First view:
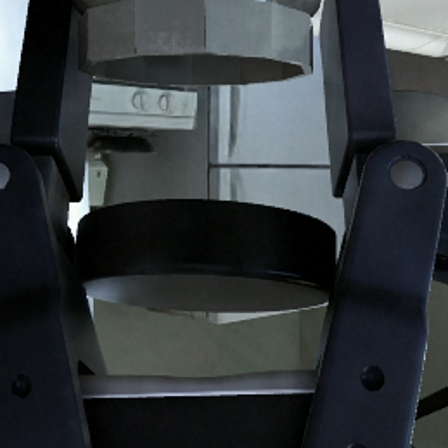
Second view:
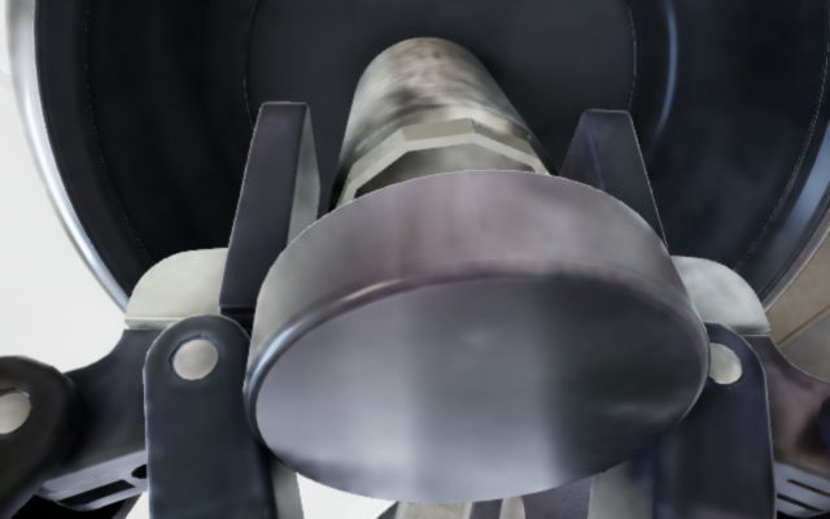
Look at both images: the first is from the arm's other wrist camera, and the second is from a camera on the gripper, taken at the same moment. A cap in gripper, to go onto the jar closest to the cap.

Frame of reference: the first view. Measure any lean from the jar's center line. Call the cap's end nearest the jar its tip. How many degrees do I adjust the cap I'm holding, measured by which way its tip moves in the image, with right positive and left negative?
-2.9°
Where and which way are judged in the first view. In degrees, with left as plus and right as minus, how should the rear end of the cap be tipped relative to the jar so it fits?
-2.9°
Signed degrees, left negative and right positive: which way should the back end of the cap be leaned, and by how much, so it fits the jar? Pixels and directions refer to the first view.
+2.9°
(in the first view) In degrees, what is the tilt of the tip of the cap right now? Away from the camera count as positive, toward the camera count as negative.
+17.7°
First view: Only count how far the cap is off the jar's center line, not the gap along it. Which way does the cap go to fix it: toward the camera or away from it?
Toward the camera, 5.4 mm.
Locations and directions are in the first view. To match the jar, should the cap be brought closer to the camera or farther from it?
Closer
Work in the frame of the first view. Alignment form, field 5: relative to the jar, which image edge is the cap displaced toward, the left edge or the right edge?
Right edge
